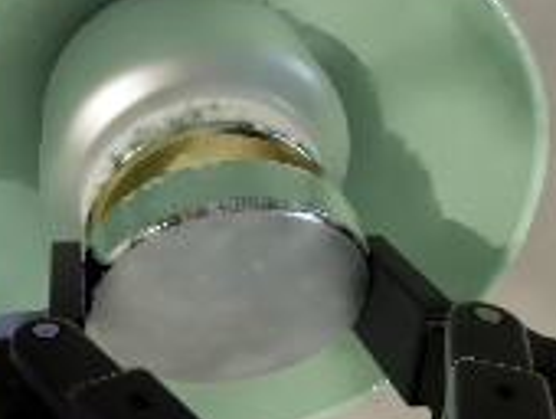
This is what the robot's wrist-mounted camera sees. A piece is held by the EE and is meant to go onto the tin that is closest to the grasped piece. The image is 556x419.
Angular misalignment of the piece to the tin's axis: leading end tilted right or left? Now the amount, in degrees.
4° right
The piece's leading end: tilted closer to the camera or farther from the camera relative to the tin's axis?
Closer
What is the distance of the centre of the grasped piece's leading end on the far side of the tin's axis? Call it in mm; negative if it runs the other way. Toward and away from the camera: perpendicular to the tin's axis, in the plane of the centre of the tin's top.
4.9
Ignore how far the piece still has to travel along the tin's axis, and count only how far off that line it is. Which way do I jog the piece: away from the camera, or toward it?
toward
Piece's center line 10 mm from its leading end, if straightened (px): (228, 290)
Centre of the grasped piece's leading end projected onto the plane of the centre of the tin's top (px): (215, 247)
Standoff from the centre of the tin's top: 5.5 mm
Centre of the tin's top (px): (211, 232)
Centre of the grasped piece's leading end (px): (219, 262)
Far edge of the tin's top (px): (236, 318)
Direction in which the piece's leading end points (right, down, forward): [-0.05, -0.72, 0.70]
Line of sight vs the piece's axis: 50°
